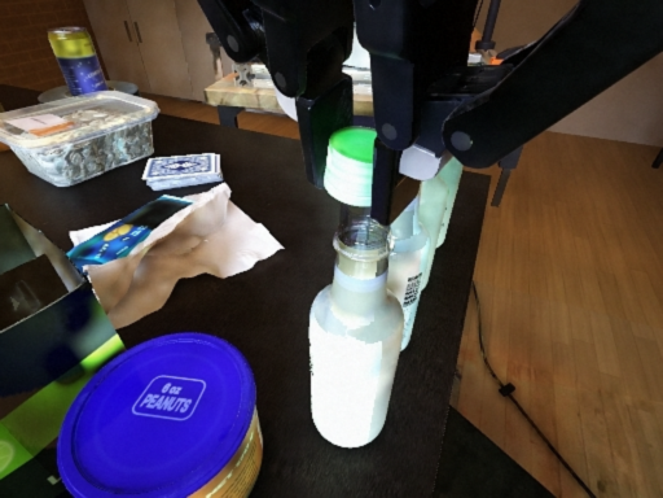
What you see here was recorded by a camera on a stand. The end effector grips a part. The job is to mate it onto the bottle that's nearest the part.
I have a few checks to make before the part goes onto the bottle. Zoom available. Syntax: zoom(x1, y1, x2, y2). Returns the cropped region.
zoom(290, 100, 430, 240)
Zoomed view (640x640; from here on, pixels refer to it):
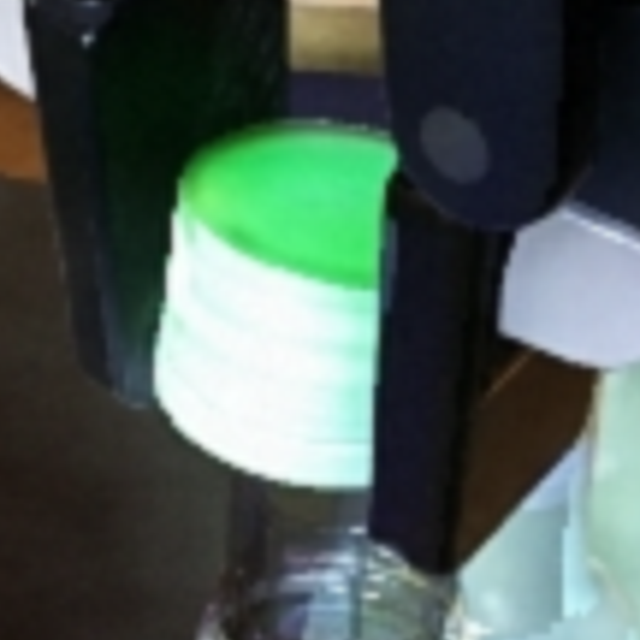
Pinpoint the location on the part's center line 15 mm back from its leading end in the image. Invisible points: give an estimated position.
[342, 228]
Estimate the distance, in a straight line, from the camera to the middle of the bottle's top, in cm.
14.2 cm
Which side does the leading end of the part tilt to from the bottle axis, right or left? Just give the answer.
left
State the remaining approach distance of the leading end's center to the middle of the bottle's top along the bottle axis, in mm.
7.4 mm
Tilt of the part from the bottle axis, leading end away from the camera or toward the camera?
away
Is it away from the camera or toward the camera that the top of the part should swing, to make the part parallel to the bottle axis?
away
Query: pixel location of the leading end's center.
[309, 393]
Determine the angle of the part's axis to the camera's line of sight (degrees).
57°
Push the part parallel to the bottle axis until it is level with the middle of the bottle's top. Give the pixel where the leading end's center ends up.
[304, 471]
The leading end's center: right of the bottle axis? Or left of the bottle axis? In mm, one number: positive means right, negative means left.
-4.1
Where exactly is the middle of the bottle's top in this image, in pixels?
[351, 474]
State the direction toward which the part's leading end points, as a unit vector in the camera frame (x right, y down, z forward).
[-0.12, 0.71, 0.69]
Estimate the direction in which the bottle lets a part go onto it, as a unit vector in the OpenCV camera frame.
[-0.02, 0.79, 0.62]
